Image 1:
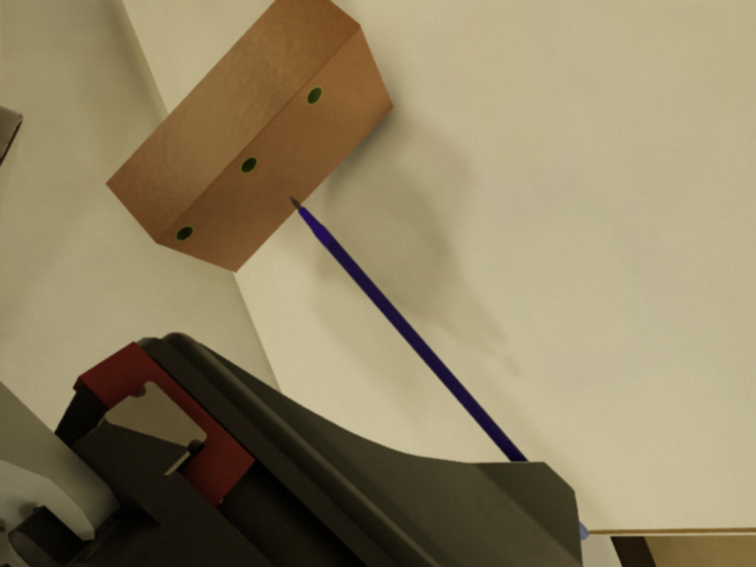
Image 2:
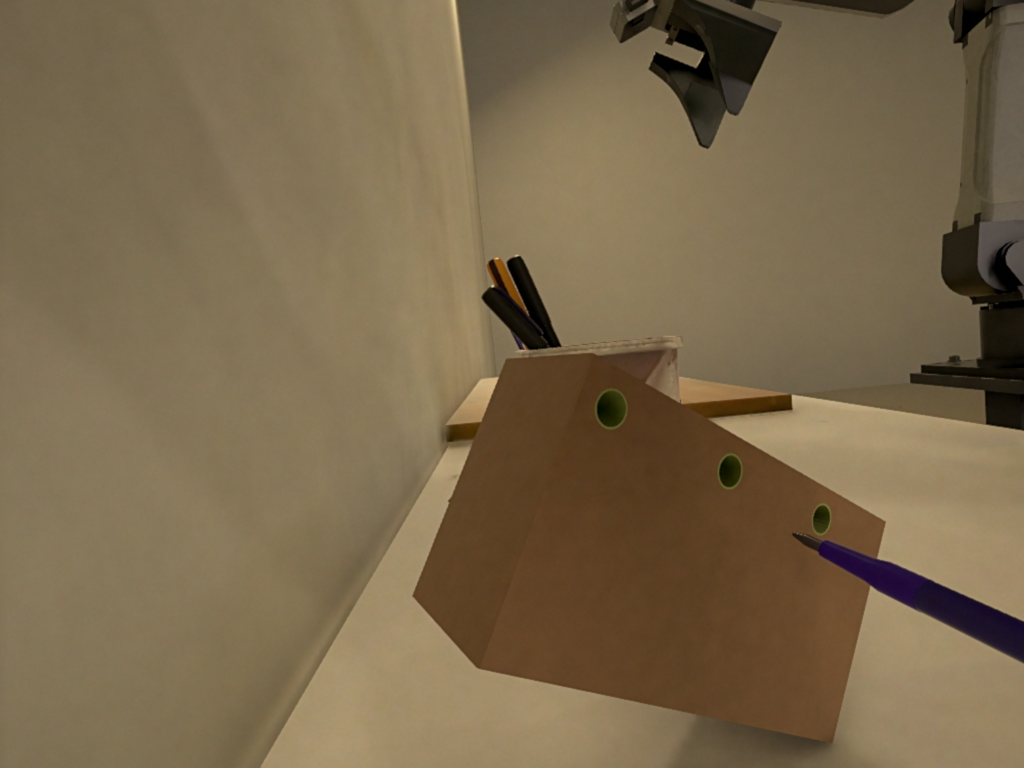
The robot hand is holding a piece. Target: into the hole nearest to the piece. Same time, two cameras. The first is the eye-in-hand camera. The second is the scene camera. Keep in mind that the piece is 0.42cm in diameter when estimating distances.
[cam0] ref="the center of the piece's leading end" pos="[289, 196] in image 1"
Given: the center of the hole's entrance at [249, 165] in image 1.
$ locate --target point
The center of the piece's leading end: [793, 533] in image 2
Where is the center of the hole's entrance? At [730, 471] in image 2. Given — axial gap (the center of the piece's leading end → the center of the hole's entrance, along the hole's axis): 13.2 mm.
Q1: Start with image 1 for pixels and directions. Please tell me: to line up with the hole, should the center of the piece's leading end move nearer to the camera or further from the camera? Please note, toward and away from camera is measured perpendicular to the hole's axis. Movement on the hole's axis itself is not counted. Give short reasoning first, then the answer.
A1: Image 1: leading end at [289, 196], hole at [249, 165]
Image 2: leading end at [793, 533], hole at [730, 471]
Let g be the gap along the axis, d the offset away from image 1's camera, and s the offset to the right in image 1
s ≈ 2.1 mm
In image 1 it looks 15.1 mm out along the axis: 0.82 g + 0.57 d = 15.1
In image 2 it looks 7.7 mm across the axis (down is positive): 0.96 d + 0.27 s = 7.7
Solving: g = 13.2 mm, d = 7.4 mm
=> nearer
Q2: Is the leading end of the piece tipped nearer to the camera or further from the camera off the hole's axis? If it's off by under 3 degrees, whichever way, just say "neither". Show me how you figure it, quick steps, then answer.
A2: If it were straight, the piece would be seen about 60° from end-on
It's seen about 70° from end-on
Its rear end leans 70 - 60 = 10° further from the camera, so its leading end points nearer to the camera
=> nearer
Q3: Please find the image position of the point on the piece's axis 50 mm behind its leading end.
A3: [395, 317]
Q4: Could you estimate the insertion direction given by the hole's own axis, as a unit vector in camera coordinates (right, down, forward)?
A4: [-0.68, -0.68, 0.28]
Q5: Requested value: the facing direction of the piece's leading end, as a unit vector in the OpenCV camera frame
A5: [-0.65, -0.75, 0.11]
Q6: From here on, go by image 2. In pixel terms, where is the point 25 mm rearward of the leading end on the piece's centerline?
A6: [977, 620]
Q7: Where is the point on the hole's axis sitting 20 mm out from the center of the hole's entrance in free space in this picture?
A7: [844, 491]
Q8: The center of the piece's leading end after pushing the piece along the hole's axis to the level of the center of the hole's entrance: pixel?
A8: [724, 515]
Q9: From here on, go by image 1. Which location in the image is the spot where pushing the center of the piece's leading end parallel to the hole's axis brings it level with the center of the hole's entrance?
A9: [263, 170]
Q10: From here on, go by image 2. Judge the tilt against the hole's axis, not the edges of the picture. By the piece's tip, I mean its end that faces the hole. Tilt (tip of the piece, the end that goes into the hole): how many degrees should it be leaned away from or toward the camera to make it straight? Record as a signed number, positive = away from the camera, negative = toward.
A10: -6°
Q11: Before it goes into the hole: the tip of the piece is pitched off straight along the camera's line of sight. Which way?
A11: Away from the lens
